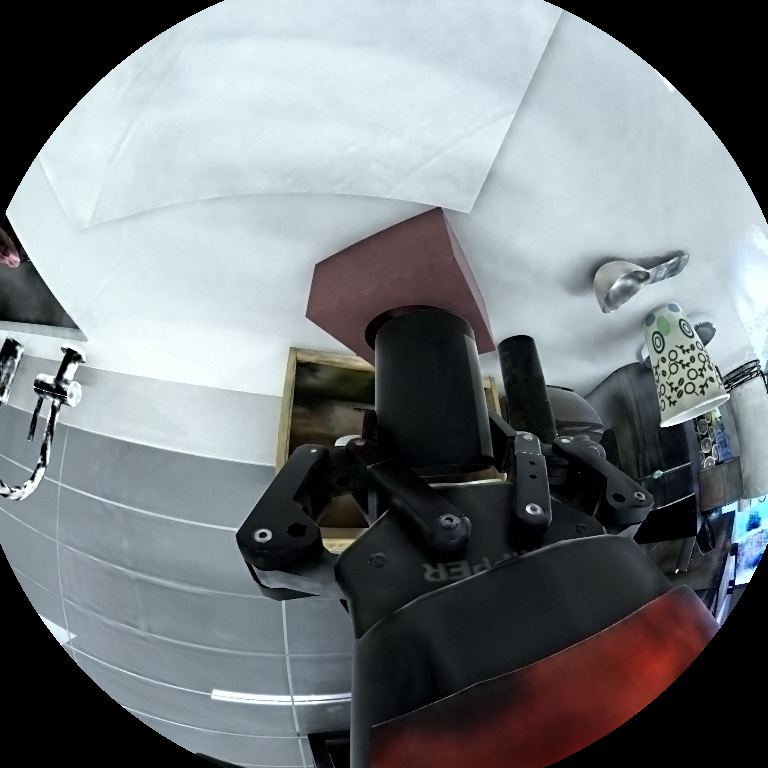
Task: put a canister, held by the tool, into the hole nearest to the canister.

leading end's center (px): x=424, y=337
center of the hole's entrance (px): x=414, y=336
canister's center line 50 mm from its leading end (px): x=431, y=413
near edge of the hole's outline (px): x=410, y=305
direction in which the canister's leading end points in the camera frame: [-0.02, -0.92, 0.39]
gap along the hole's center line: 4.1 mm
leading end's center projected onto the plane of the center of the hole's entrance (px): x=424, y=332
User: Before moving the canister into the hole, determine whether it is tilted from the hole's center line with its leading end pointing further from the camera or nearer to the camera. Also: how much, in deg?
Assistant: nearer, 1 degree
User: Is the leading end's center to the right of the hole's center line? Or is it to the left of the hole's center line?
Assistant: right
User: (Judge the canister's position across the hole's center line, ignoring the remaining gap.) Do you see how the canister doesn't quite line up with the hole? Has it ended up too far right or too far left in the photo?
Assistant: It's ended up too far right.
